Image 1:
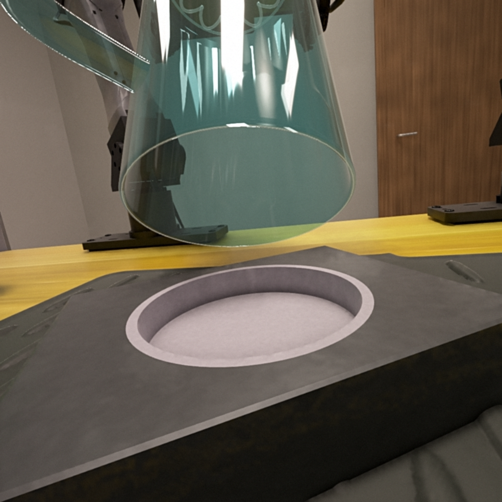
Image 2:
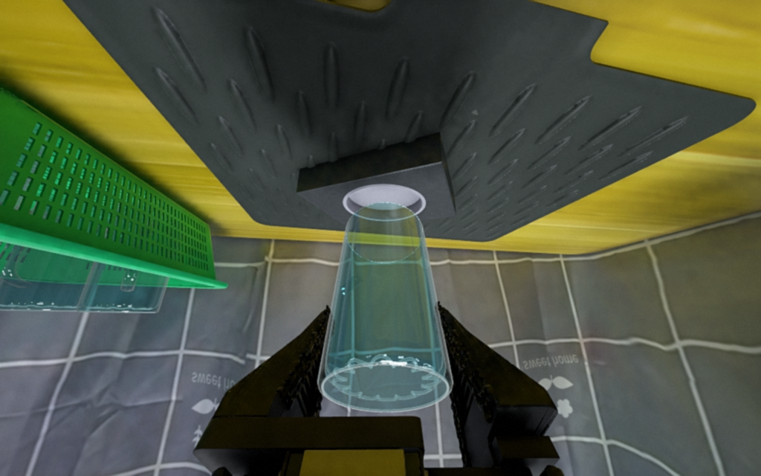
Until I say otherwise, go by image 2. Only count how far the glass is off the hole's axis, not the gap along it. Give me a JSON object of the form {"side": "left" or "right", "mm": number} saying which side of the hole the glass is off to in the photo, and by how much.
{"side": "right", "mm": 0.6}
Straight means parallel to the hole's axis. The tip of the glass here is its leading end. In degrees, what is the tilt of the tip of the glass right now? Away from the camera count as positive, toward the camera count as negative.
+33.4°
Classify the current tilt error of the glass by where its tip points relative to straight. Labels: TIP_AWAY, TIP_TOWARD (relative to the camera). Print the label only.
TIP_AWAY
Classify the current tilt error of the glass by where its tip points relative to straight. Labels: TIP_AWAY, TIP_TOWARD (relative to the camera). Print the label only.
TIP_AWAY
